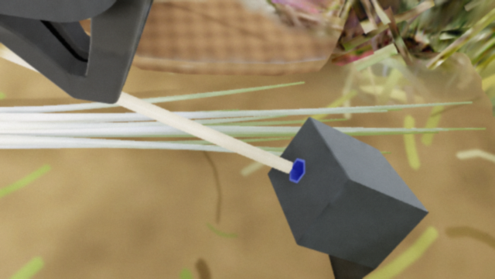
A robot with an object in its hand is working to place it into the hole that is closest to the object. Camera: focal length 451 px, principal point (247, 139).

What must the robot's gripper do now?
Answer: Swing the object's back end 9 degrees nearer to the camera, pivoting on its leading end. Then slide it straight in.

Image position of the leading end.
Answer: (289, 167)

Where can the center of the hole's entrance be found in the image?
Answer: (297, 170)

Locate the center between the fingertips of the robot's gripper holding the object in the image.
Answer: (99, 91)

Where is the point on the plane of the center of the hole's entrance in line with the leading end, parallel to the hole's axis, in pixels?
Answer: (297, 170)

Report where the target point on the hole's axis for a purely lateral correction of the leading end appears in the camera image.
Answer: (289, 167)

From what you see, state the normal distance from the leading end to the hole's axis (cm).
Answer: 0.01 cm
